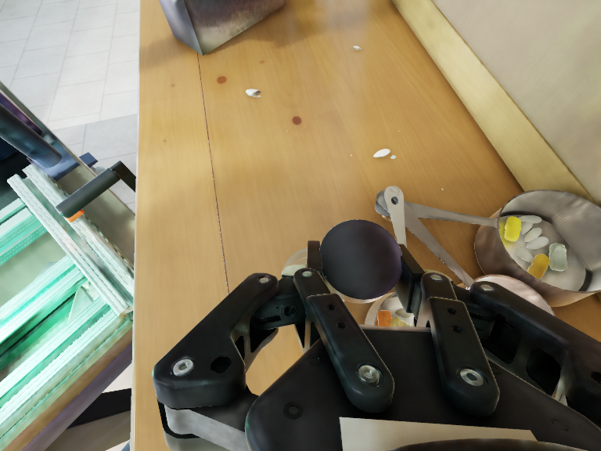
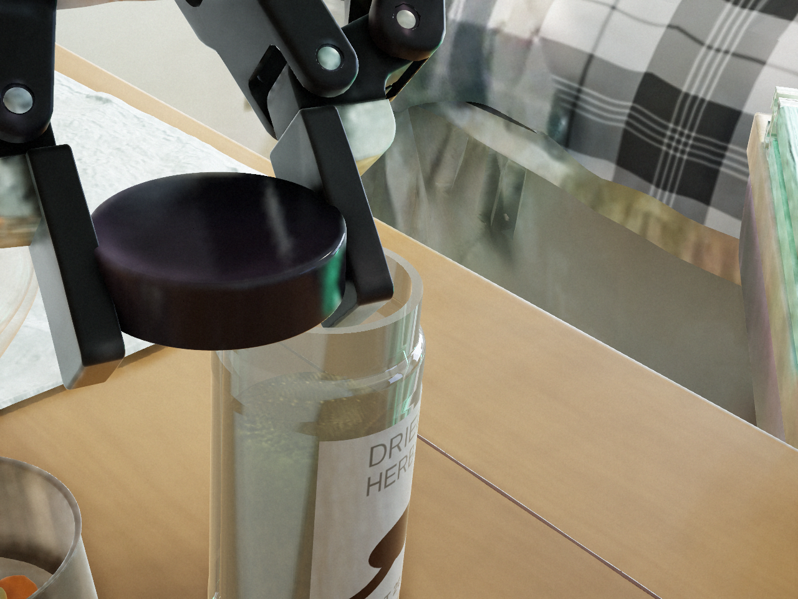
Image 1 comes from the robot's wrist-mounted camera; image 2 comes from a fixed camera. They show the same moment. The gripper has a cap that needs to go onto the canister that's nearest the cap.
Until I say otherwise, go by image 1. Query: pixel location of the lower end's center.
(356, 263)
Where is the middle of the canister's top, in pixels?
(314, 277)
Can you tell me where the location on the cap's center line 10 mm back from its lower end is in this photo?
(360, 257)
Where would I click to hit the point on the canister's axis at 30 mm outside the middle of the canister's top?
(315, 261)
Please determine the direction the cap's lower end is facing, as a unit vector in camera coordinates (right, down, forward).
[0.01, 0.42, 0.91]
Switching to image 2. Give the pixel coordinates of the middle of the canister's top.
(322, 280)
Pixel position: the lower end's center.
(218, 284)
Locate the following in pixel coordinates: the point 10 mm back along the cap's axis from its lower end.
(217, 233)
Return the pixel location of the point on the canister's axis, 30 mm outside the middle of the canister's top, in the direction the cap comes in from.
(331, 133)
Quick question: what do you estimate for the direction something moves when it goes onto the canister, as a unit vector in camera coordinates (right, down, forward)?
[-0.08, 0.86, 0.50]
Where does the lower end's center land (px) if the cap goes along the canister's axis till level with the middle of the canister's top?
(218, 320)
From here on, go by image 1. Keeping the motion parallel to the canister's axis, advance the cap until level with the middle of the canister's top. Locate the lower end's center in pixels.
(355, 267)
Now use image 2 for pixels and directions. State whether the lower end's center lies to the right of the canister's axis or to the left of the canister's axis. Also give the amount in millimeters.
left, 18.7 mm
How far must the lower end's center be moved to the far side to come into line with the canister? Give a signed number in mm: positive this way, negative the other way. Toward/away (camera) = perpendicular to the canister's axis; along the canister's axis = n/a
16.1
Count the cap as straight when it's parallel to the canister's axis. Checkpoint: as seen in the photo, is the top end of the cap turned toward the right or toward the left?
left
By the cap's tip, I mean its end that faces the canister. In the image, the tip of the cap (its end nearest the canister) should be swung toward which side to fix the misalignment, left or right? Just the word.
left
